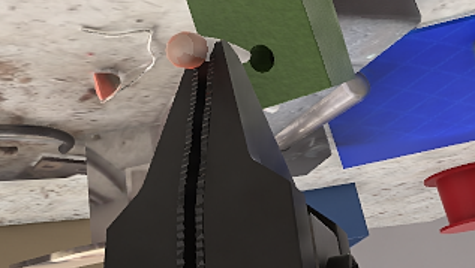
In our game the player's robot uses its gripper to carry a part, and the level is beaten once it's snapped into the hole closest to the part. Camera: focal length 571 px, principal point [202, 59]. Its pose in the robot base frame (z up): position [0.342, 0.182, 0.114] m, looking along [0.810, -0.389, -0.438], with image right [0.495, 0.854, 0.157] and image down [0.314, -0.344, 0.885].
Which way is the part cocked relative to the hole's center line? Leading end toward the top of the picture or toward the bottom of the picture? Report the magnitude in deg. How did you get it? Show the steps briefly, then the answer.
Leading end at [244, 57]
20 mm back along its center line: [199, 49]
If it were straight, that would be at [204, 60]
The difference has a component of 11.8 px toward the top of the picture
At about 5.91 px/mm, that's 11.8 / 5.91 = 2.0 mm
Its back end leans asin(2.0 / 20) = 6° that way, so its leading end points toward the bottom of the picture
So: down, 6 degrees
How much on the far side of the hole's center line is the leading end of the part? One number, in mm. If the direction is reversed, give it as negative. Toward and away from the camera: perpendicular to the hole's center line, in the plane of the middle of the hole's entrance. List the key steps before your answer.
Leading end at [244, 57], hole at [261, 58]
Gap along the axis ≈ 20.3 mm
Pushed straight in, it lands at [274, 54]
Its miss has a component of 13.0 px to the near side
Scale that way ≈ 4.1 px/mm
Offset = 13.0 / 4.1 = 3.2 mm
So: -3.2
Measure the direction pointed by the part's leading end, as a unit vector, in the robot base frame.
[0.96, 0.01, -0.26]
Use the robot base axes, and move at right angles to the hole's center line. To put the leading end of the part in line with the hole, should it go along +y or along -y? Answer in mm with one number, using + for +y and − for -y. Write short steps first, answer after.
Move toward the bottom of the picture ≈ 0.6 mm, along [0.35, -0.26, 0.90]
Move to the far side ≈ 3.2 mm, along [-0.10, -0.96, -0.25]
y: 0.6 × -0.26 + 3.2 × -0.96 = -3.2 mm
So: -3.2
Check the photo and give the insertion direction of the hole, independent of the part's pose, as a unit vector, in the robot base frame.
[0.93, 0.00, -0.37]
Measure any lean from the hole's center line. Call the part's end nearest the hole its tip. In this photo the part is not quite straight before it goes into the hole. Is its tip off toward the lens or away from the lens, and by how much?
Toward the lens, 2°
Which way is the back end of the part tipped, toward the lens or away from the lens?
Away from the lens
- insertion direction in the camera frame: [0.40, -0.03, 0.91]
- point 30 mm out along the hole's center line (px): [211, 63]
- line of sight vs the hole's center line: 18 degrees
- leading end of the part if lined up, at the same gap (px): [230, 61]
